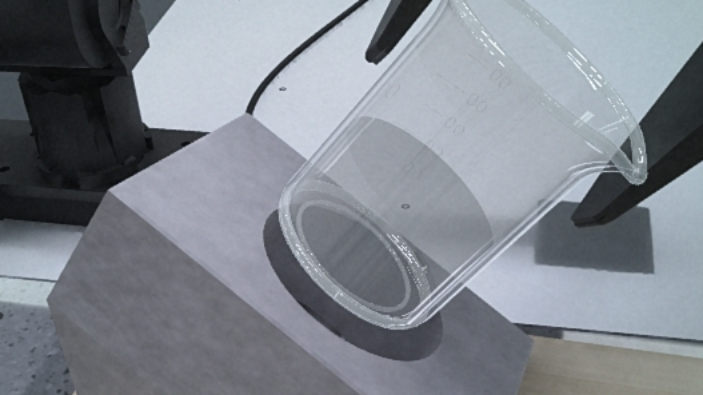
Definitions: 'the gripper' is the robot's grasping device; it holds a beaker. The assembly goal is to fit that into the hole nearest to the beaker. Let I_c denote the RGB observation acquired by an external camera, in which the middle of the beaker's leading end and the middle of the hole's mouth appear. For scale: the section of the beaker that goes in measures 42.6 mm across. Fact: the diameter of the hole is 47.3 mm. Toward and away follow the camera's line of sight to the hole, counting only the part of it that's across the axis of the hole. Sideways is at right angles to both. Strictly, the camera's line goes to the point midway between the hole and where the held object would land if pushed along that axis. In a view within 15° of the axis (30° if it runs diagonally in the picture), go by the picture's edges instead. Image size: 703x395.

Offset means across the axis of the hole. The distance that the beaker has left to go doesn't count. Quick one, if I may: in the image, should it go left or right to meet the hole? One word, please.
right

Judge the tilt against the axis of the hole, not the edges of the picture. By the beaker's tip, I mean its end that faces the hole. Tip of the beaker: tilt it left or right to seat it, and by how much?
Right by 5.5°

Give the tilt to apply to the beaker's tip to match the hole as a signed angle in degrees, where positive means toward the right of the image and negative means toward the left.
+5.5°
